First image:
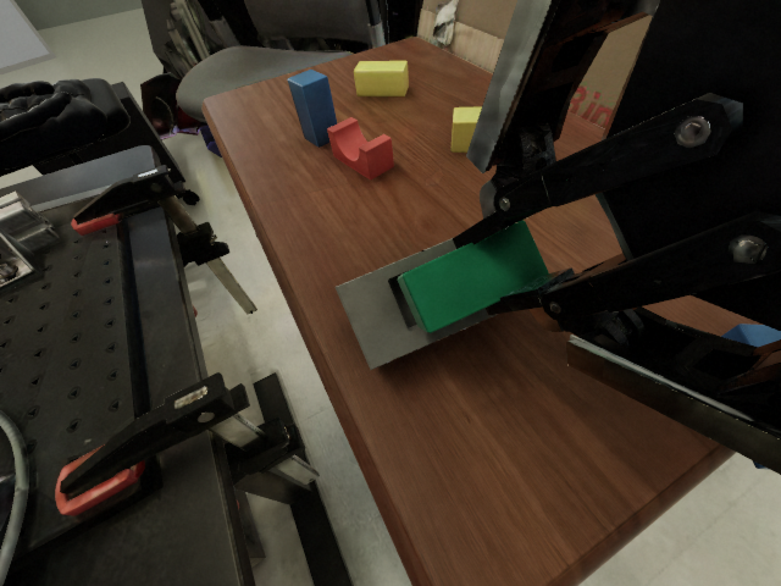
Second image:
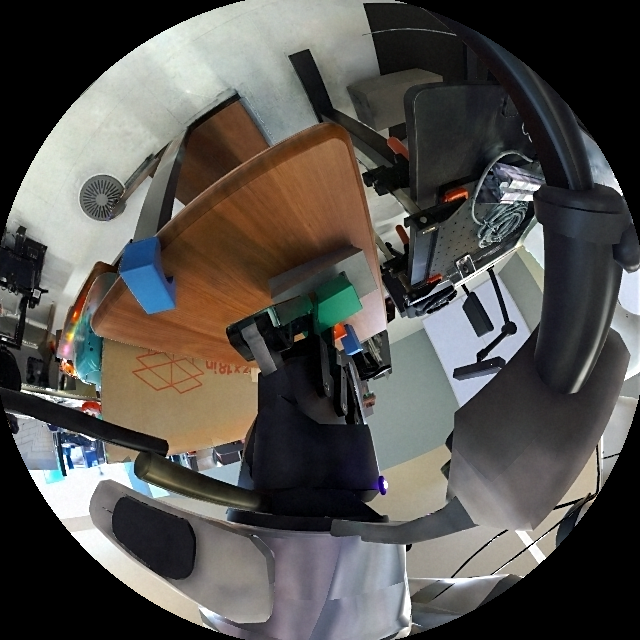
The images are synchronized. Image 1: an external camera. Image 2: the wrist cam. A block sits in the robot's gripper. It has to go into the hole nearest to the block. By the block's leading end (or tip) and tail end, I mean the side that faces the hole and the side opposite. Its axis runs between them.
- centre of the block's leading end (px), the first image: (459, 279)
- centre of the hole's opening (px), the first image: (451, 283)
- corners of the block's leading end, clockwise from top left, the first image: (395, 278), (499, 231), (522, 280), (418, 328)
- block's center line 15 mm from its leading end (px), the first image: (467, 277)
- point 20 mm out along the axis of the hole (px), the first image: (462, 283)
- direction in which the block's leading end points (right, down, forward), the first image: [-0.05, 0.02, 1.00]
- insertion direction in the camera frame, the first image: [-0.09, -0.04, 1.00]
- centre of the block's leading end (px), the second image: (321, 300)
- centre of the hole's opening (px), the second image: (323, 297)
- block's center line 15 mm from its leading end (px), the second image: (325, 307)
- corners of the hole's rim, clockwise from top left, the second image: (289, 299), (344, 270), (355, 295), (303, 323)
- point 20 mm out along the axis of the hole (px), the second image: (328, 304)
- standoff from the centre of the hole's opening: 3.5 mm
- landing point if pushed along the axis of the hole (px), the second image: (320, 299)
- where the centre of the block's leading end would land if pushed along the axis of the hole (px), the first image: (457, 279)
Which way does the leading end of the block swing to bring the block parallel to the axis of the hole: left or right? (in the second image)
right
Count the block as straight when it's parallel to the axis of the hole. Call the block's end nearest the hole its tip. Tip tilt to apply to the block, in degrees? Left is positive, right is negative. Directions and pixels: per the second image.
-2°
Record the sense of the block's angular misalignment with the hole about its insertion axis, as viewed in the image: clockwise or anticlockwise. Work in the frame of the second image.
anticlockwise
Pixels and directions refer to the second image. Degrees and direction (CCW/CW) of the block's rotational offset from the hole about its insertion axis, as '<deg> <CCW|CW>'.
2 CCW
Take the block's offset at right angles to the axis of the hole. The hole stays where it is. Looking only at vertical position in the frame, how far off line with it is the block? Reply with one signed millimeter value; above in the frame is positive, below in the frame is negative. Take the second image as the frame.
-2.2 mm
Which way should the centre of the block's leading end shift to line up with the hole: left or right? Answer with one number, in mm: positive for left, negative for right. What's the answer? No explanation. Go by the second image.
-3.2
